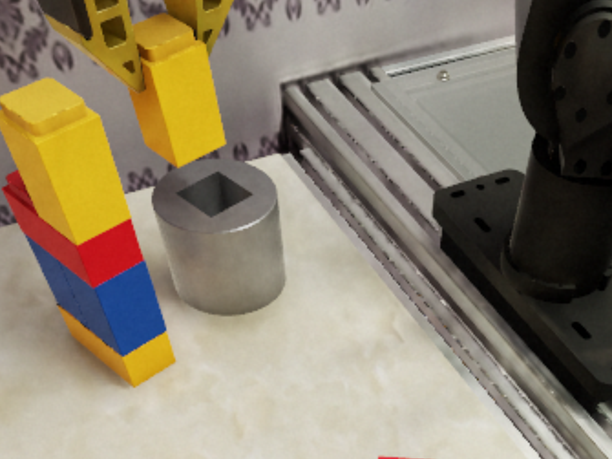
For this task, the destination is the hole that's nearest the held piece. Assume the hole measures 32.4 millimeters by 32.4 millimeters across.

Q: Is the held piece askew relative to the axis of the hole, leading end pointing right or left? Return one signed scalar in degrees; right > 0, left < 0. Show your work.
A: Leading end at (185, 144)
30 mm back along its center line: (165, 68)
If it were straight, that would be at (169, 68)
The difference has a component of 3.3 px left
At about 2.05 px/mm, that's 3.3 / 2.05 = 1.6 mm
Its top leans asin(1.6 / 30) = 3° that way, so its leading end points right
So: 3

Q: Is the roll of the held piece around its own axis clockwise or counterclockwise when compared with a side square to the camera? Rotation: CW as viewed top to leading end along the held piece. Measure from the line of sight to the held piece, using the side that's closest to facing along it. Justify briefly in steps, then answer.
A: Across its leading end, its midline runs from (161, 156) to (209, 133)
Square to the camera, that would run from (156, 150) to (214, 139)
So it's rolled about 26° counterclockwise
So: counterclockwise

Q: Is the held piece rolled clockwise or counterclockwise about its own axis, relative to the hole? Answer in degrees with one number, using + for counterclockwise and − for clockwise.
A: -4
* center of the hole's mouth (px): (214, 193)
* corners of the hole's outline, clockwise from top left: (175, 193), (217, 171), (253, 194), (211, 217)
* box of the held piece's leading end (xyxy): [145, 122, 226, 168]
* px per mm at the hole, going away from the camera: 1.0
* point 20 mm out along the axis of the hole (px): (206, 151)
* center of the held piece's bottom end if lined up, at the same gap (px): (204, 139)
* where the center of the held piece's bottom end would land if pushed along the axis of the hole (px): (197, 199)
